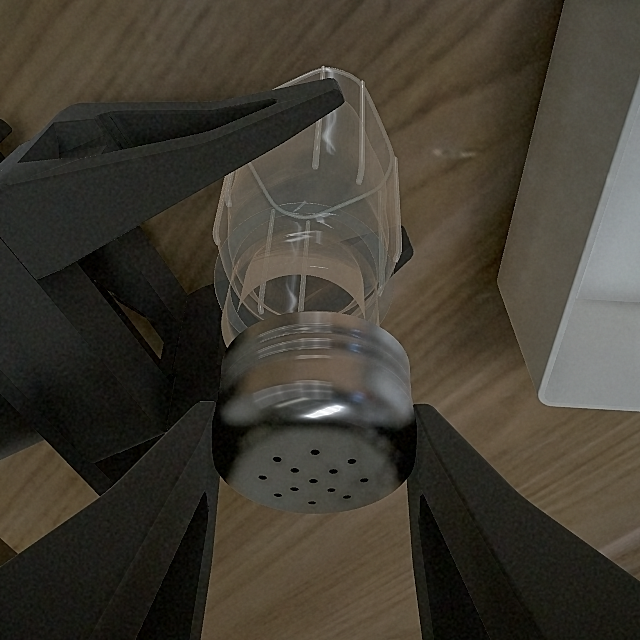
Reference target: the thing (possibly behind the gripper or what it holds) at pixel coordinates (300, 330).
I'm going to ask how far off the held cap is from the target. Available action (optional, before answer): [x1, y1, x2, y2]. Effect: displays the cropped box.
[120, 130, 480, 490]
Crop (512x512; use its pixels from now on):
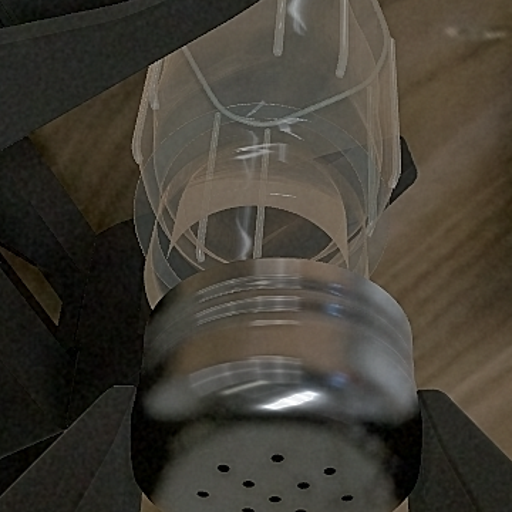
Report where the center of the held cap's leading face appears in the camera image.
[278, 346]
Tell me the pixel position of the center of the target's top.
[256, 285]
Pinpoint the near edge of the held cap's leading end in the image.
[287, 256]
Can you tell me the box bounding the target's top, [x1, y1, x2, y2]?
[145, 188, 368, 370]
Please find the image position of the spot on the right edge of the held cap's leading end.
[410, 351]
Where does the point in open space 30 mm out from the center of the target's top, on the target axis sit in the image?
[242, 447]
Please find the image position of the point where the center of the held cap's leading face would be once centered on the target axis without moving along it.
[252, 335]
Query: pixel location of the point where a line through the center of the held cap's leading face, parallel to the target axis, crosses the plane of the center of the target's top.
[280, 295]
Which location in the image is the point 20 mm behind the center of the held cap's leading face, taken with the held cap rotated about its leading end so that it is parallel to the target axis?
[272, 463]
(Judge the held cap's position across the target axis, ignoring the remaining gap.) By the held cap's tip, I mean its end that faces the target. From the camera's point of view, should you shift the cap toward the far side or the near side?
The near side
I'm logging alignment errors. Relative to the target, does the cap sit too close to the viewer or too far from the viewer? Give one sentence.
It sits too far from the viewer.
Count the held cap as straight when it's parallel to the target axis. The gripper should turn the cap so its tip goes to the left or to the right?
So the tip goes to the right.
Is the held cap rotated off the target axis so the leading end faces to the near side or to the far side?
near side
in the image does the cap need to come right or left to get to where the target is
left
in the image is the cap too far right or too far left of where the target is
too far right
